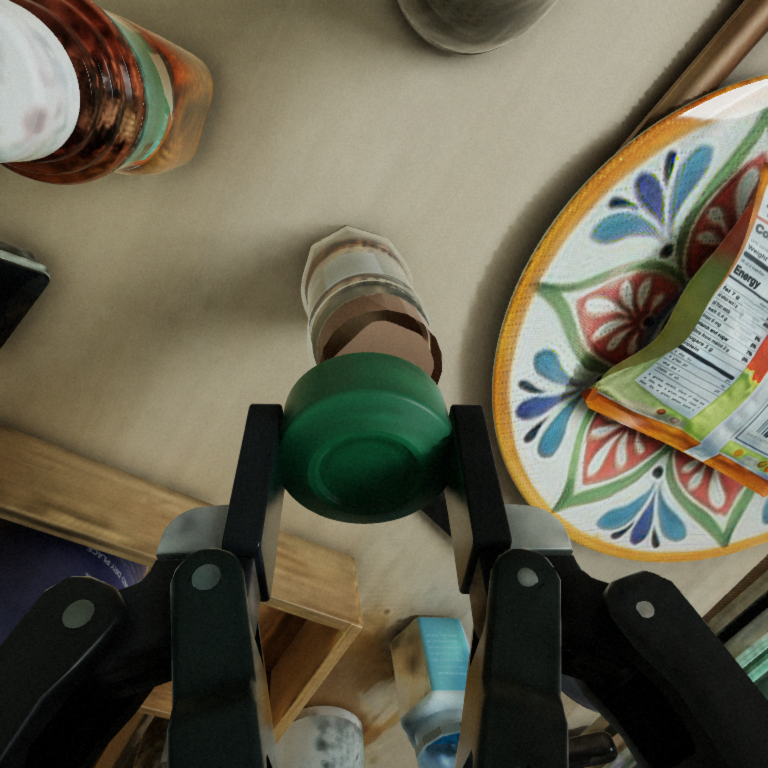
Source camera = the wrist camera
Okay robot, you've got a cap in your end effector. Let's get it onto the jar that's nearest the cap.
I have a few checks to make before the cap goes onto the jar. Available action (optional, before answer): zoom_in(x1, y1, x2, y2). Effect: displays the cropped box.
zoom_in(250, 310, 520, 580)
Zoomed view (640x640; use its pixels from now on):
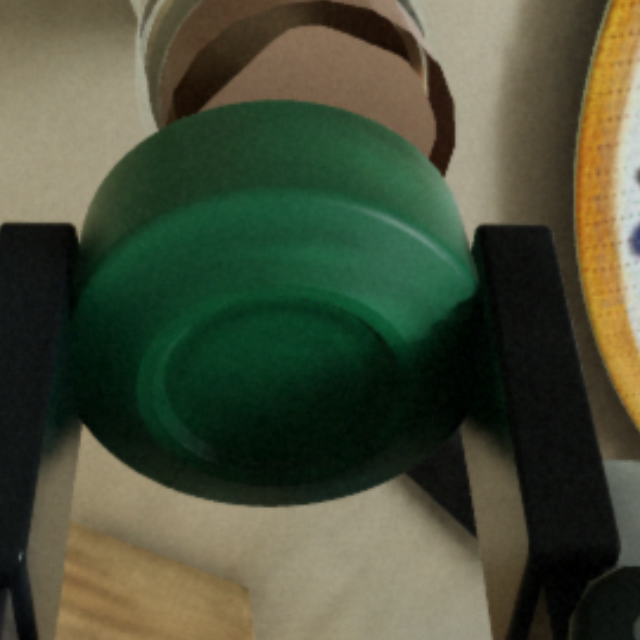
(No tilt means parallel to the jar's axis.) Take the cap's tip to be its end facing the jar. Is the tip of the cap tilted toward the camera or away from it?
toward
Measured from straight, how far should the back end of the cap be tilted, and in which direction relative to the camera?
10°, toward the camera
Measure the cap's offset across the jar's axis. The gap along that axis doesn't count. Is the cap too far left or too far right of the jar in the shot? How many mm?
Left, 7.4 mm
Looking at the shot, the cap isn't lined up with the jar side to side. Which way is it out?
Left
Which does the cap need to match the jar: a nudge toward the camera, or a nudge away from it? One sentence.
It needs a nudge toward the camera.
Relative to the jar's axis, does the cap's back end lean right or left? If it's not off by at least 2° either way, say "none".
Left
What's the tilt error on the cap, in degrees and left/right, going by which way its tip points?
6° right
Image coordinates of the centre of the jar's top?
(314, 146)
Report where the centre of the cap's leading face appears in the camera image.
(273, 259)
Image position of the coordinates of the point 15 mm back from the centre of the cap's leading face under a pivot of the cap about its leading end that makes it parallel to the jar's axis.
(288, 335)
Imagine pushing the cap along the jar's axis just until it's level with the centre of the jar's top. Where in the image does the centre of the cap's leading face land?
(255, 166)
